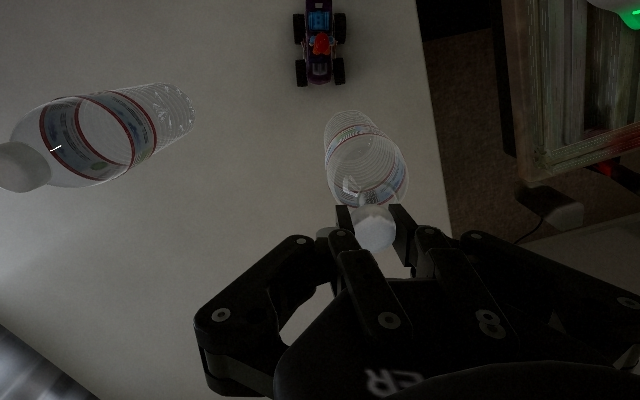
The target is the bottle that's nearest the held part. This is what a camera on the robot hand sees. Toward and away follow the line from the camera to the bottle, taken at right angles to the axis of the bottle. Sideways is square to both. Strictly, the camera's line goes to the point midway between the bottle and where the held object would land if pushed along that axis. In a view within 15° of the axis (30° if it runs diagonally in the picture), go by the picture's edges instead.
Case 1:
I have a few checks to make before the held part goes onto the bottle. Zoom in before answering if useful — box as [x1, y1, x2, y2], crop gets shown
[320, 160, 430, 270]
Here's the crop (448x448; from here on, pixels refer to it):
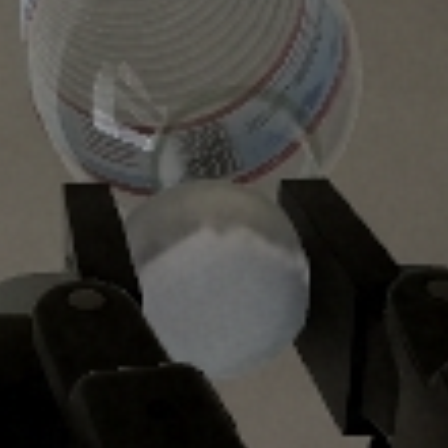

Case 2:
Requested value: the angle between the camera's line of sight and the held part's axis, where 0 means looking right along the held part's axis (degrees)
35°

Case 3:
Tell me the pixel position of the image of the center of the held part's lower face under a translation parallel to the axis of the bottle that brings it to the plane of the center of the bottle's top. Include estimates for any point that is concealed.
(191, 232)

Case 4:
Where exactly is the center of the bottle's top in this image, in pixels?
(248, 197)

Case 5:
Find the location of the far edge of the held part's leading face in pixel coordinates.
(229, 333)

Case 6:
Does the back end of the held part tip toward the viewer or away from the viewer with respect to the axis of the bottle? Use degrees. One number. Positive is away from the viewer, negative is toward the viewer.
1

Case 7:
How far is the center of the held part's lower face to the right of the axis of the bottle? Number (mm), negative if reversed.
-10.0

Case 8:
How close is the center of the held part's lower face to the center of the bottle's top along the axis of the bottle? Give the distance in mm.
8.3 mm

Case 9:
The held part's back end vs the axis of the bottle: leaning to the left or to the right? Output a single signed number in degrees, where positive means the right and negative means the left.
0

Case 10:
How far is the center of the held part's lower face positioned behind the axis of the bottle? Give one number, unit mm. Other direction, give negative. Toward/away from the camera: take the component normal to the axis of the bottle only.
2.5

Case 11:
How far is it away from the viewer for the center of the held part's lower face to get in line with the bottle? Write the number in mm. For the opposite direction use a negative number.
-2.5

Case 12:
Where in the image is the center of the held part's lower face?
(200, 261)
